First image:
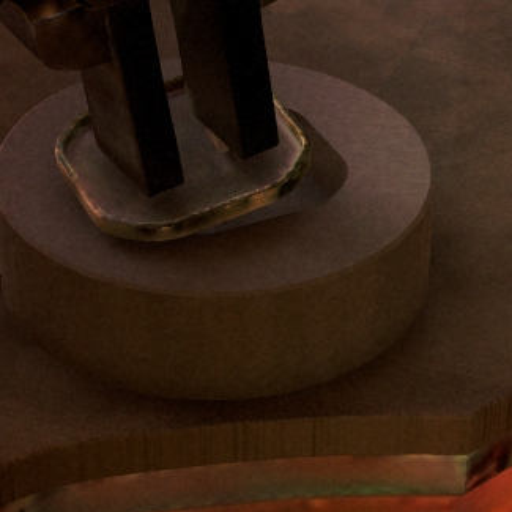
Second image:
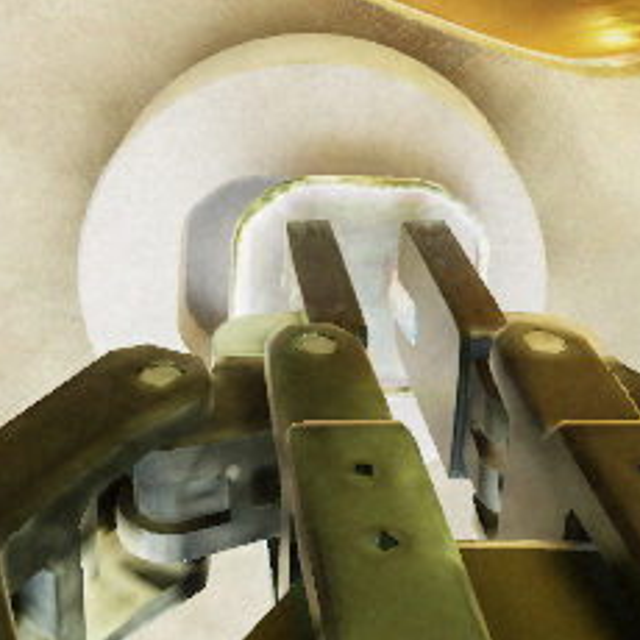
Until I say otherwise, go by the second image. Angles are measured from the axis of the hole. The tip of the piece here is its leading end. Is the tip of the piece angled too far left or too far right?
Too far left

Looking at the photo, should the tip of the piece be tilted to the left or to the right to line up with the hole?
To the right.

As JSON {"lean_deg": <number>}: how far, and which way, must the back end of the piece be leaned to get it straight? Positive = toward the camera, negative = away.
{"lean_deg": -4.9}

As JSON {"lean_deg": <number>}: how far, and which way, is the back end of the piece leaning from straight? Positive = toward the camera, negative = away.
{"lean_deg": 4.9}

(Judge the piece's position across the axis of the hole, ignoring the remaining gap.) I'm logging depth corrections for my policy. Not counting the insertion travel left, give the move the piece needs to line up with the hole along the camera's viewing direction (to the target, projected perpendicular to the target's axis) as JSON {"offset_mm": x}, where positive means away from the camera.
{"offset_mm": 2.8}

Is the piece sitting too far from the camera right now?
No

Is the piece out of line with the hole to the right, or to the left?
right

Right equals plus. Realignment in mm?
-7.9 mm
